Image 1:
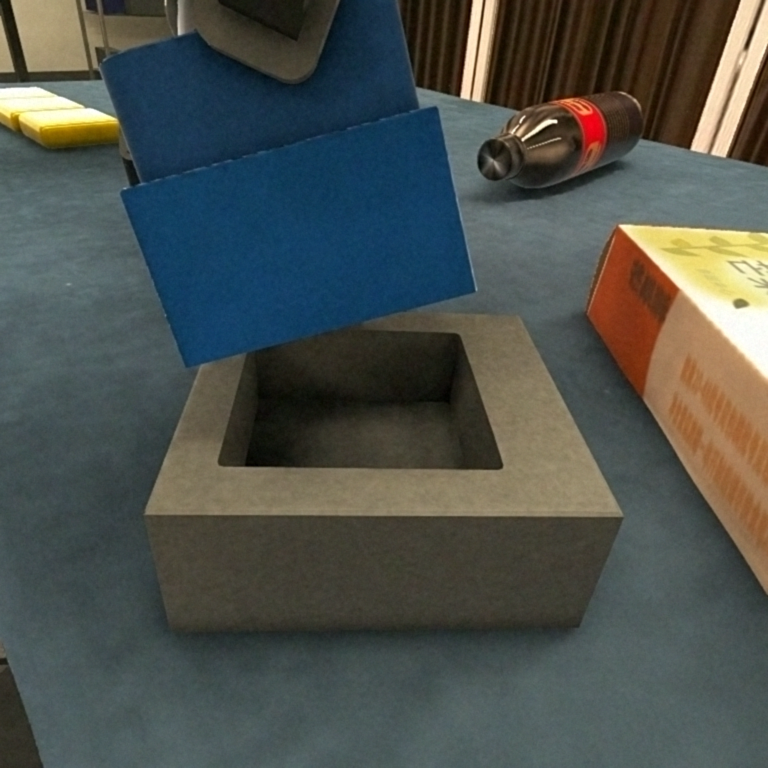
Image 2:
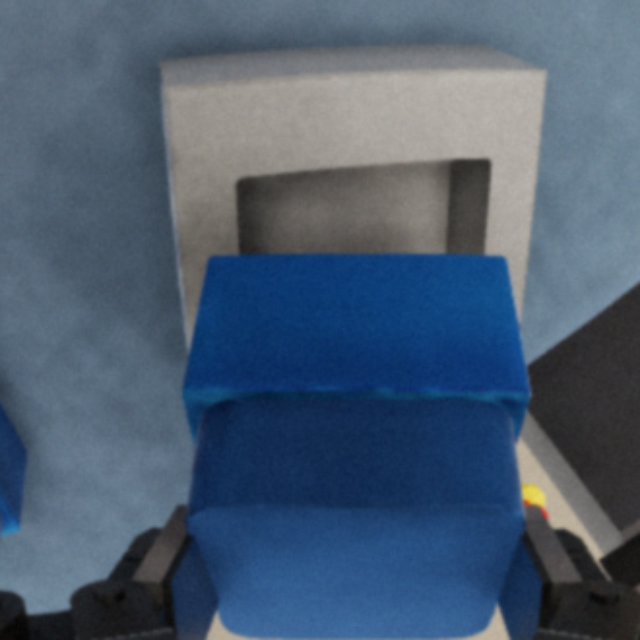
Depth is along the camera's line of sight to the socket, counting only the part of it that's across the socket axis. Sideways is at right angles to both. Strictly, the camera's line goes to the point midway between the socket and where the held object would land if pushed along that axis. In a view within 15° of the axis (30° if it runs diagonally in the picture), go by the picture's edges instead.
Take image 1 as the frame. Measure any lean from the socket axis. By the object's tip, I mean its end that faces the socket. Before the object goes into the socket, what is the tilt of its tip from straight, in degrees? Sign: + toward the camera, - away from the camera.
+15°

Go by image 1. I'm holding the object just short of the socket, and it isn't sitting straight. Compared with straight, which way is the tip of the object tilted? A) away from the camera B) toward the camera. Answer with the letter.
B

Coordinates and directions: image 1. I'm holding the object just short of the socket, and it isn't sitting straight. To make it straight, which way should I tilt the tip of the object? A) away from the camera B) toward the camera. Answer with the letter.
A

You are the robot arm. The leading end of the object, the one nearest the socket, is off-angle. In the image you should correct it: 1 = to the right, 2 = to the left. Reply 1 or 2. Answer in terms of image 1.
2

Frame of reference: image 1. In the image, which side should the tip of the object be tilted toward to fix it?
Left

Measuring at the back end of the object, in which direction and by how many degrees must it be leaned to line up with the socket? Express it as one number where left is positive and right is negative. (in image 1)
-17°

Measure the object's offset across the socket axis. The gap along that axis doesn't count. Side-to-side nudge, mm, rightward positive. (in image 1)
8.1 mm

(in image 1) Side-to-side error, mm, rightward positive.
-8.1 mm

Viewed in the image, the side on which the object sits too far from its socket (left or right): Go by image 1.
Left

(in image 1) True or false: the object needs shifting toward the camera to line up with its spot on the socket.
True

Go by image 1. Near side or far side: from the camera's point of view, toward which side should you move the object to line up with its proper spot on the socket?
Near side

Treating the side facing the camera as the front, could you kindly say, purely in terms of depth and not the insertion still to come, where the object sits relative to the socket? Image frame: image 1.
Behind it
